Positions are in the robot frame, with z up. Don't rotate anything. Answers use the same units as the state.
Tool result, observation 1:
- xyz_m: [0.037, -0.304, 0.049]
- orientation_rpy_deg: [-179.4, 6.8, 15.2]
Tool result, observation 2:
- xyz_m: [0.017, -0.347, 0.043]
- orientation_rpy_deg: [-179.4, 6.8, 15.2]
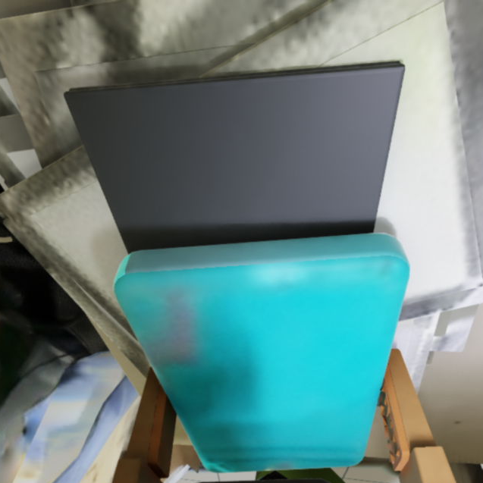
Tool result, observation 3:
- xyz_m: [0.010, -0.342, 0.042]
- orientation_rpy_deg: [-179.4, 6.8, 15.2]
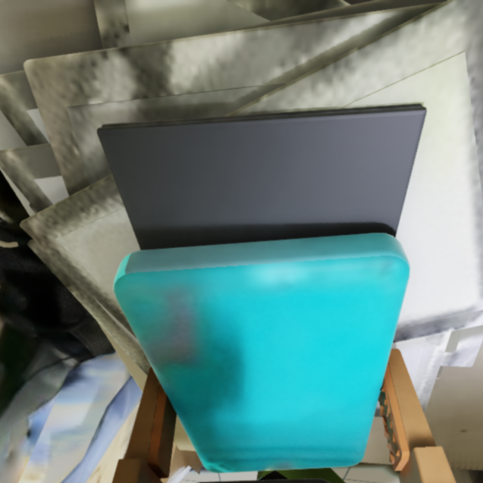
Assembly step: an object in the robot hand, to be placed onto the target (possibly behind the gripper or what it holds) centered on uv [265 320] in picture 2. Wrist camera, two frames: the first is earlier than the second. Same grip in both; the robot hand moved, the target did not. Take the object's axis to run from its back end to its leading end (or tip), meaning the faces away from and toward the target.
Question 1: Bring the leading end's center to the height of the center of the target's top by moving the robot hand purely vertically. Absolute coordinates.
[0.010, -0.342, 0.034]

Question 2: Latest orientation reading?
[-179.4, 6.8, 15.2]

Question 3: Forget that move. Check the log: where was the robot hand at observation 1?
[0.037, -0.304, 0.049]
